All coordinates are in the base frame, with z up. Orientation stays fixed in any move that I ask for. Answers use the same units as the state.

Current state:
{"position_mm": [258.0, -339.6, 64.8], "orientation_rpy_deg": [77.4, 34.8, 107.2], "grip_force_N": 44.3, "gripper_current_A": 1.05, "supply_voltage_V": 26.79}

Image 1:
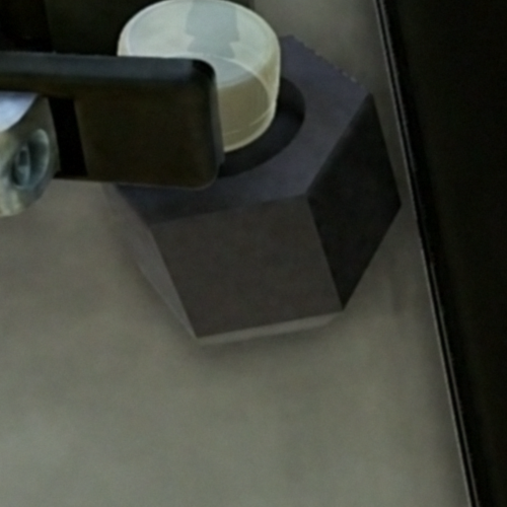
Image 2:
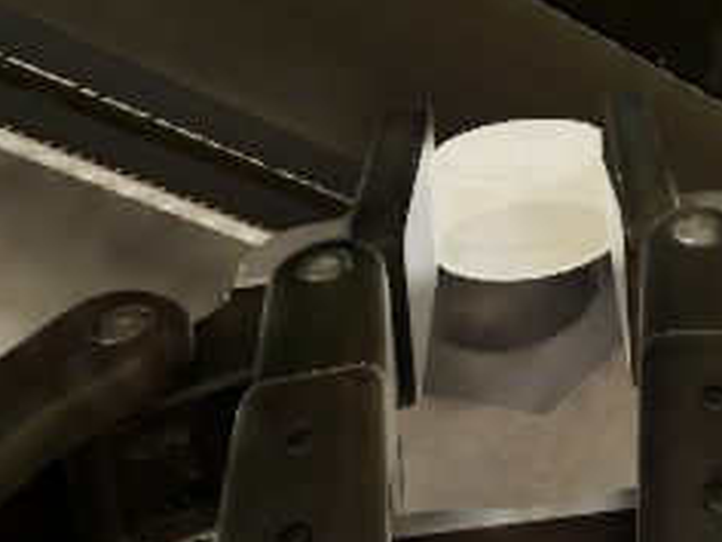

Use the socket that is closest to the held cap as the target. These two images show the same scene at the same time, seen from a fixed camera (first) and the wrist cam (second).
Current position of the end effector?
[258.0, -339.6, 64.8]
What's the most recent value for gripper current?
1.05 A
